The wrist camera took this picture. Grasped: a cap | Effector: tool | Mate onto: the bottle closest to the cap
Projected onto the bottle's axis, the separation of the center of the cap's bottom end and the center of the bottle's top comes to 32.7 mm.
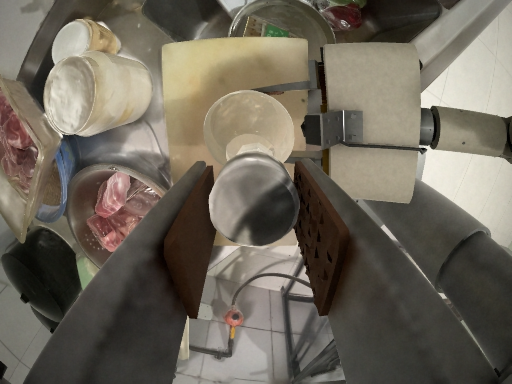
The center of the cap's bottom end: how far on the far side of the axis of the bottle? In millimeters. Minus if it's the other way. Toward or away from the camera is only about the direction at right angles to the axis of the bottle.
-3.4
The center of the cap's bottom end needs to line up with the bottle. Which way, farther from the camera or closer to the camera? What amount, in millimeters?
3.4 mm farther
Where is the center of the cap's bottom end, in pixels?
(253, 188)
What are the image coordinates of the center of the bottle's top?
(253, 170)
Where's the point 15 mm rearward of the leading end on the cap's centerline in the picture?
(254, 205)
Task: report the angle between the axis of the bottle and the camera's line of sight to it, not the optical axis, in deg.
18
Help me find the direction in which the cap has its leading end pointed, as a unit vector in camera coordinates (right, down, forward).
[-0.01, -0.40, 0.92]
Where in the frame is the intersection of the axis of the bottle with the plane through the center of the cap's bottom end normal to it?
(252, 196)
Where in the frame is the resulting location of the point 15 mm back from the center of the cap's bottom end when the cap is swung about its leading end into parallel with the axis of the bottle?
(253, 205)
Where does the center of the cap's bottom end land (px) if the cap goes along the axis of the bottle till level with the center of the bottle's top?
(254, 164)
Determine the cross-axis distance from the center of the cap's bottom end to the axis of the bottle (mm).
3.4
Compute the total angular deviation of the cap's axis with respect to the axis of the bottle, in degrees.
1
